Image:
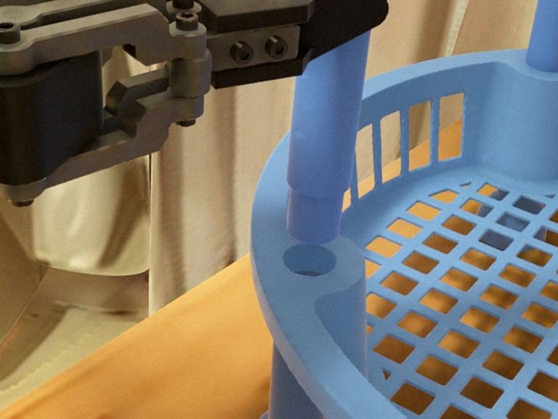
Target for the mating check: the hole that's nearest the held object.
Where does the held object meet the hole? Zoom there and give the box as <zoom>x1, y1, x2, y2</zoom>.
<zoom>170, 30, 460, 320</zoom>
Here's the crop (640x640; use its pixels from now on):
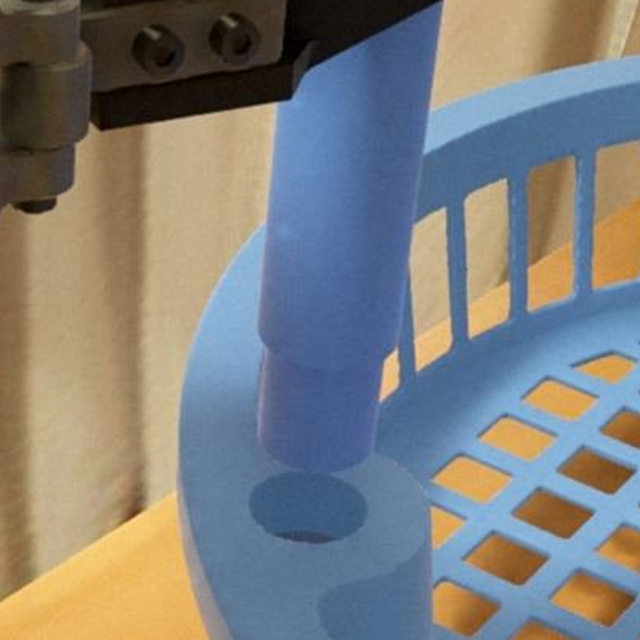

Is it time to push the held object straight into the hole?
Yes. It's lined up and straight, so slide it straight in.

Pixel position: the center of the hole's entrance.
(308, 506)

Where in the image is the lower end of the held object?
(315, 443)

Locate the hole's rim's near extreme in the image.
(305, 542)

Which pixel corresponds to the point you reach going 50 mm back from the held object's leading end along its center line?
(347, 151)

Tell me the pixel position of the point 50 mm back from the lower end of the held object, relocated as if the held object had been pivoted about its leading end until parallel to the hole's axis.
(339, 152)

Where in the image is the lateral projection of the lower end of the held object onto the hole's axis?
(313, 442)

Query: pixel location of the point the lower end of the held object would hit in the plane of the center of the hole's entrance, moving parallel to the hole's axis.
(310, 507)

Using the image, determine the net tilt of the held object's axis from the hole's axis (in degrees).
1.4°

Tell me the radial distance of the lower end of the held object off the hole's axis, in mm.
0.3 mm
